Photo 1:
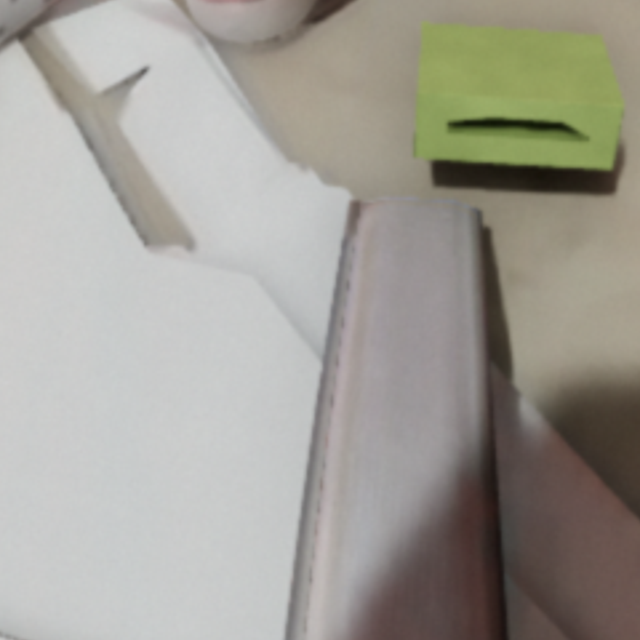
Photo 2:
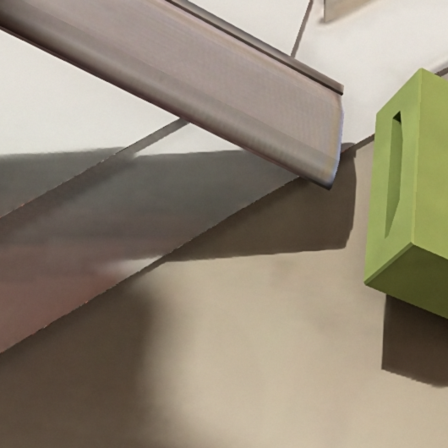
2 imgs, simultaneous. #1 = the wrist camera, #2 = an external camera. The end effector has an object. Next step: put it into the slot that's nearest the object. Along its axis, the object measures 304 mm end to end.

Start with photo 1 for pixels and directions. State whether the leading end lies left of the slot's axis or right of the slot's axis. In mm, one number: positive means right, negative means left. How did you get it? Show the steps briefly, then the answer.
Leading end at (415, 204), slot at (519, 128)
Gap along the axis ≈ 3.6 mm
Pushed straight in, it lands at (415, 195)
Its miss has a component of 105.1 px left
Scale that way ≈ 4.33 px/mm
Offset = 105.1 / 4.33 = 24.3 mm
Answer: -24.3

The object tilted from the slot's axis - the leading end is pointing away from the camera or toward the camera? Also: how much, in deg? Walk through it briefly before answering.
If it were straight, the object would be seen about 35° from end-on
It's seen about 32° from end-on
Its tail end leans 35 - 32 = 3° toward the camera, so its leading end points away from the camera
Answer: Away, 3°

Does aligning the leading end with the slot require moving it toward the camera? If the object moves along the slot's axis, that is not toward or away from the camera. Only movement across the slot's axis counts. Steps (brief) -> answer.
Photo 1: leading end at (415, 204), slot at (519, 128)
Photo 2: leading end at (338, 135), slot at (395, 170)
Let g be the gap along the axis, d the offset away from photo 1's camera, and s the offset to the right in photo 1
s ≈ -24.3 mm
In photo 1 it looks 14.5 mm out along the axis: 0.51 g + 0.85 d + 0.1 s = 14.5
In photo 2 it looks 15.2 mm out along the axis: 0.92 g + 0.25 d - 0.31 s = 15.2
Solving: g = 3.5 mm, d = 17.8 mm
Answer: Yes
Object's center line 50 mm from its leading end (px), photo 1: (407, 345)
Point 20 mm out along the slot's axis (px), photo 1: (525, 177)
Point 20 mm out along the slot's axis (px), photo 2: (311, 131)
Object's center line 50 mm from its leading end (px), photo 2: (143, 33)
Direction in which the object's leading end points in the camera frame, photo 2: [0.83, 0.35, 0.44]
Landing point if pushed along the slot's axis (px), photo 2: (351, 141)
